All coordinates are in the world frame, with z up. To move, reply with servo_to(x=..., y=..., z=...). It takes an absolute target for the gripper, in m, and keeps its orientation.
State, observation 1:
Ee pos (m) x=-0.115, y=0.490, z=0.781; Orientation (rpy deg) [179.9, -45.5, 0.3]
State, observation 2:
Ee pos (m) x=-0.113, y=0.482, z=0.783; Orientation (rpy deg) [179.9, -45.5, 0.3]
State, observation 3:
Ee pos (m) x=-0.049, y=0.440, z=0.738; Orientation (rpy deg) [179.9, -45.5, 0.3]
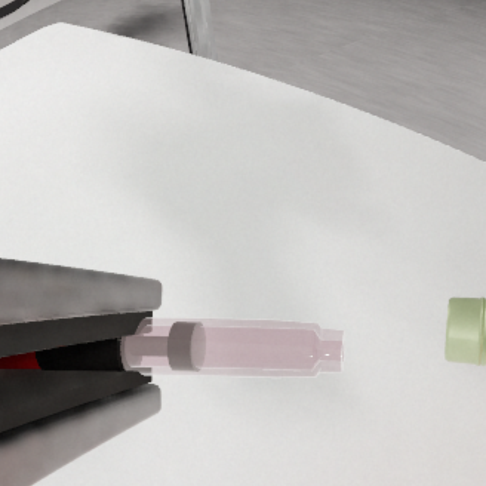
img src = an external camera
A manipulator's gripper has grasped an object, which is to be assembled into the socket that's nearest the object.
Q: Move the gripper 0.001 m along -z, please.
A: servo_to(x=-0.049, y=0.440, z=0.737)
